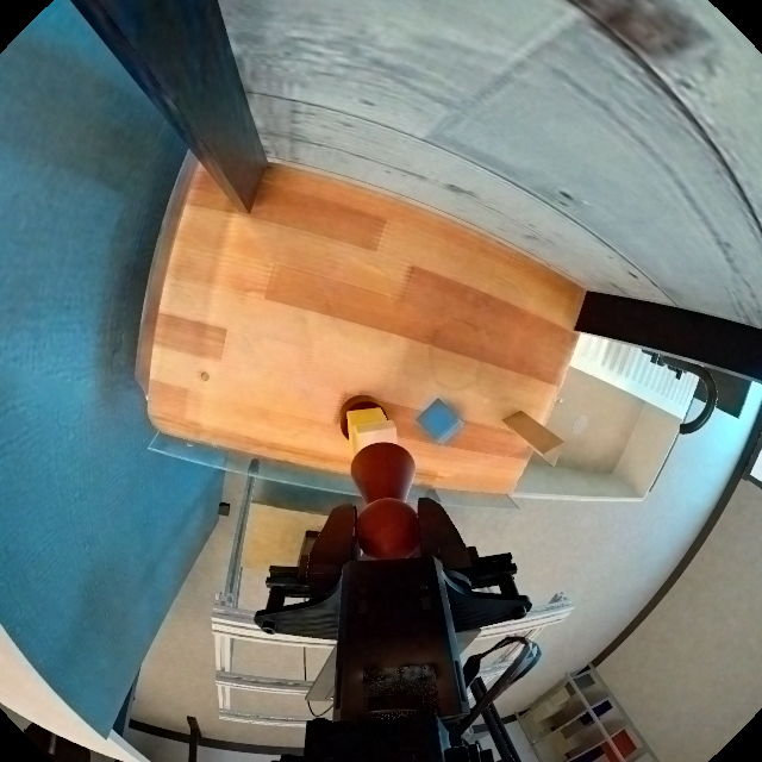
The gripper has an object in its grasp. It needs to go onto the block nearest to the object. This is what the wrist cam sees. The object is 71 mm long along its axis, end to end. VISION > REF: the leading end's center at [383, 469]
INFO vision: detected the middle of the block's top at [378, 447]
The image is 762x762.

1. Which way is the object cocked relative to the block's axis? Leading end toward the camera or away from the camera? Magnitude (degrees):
Away, 4°

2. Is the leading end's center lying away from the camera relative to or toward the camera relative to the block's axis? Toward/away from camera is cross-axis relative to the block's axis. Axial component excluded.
Toward

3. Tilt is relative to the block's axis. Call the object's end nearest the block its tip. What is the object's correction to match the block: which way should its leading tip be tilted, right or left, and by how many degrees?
Left, 9 degrees

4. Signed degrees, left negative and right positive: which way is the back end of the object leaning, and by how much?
-9°

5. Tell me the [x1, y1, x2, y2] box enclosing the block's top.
[357, 427, 398, 467]

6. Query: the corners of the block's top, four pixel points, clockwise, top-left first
[357, 433], [396, 427], [398, 460], [361, 467]

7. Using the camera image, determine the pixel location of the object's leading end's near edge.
[372, 442]

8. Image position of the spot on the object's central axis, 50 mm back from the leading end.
[387, 523]

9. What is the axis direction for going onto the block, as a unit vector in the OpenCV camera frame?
[-0.20, -0.31, 0.93]

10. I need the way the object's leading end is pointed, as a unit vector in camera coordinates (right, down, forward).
[-0.03, -0.30, 0.95]

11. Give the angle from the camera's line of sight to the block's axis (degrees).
31°

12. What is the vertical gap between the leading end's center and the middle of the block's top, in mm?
42.4 mm

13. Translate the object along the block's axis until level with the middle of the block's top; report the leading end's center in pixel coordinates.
[370, 437]
